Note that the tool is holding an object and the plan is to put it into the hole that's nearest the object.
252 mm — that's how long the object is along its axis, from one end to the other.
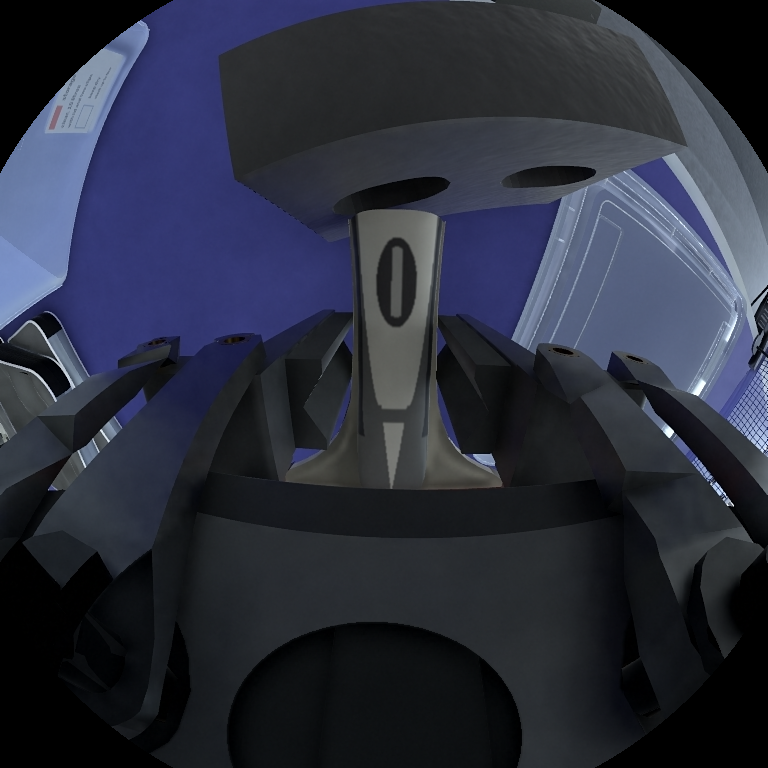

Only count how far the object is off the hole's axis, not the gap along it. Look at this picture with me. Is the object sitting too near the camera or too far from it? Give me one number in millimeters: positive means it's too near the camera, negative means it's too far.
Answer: -13.3 mm
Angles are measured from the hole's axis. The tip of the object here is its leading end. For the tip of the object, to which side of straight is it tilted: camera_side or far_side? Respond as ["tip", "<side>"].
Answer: ["tip", "far_side"]
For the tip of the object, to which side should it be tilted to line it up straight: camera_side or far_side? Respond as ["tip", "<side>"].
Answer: ["tip", "camera_side"]
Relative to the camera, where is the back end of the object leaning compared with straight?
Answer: Toward the camera
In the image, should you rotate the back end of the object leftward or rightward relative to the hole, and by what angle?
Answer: Rightward, 14°
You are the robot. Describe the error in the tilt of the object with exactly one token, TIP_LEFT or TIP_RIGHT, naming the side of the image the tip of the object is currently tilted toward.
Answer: TIP_RIGHT
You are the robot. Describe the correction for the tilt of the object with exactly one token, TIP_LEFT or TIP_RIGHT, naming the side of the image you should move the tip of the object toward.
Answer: TIP_LEFT
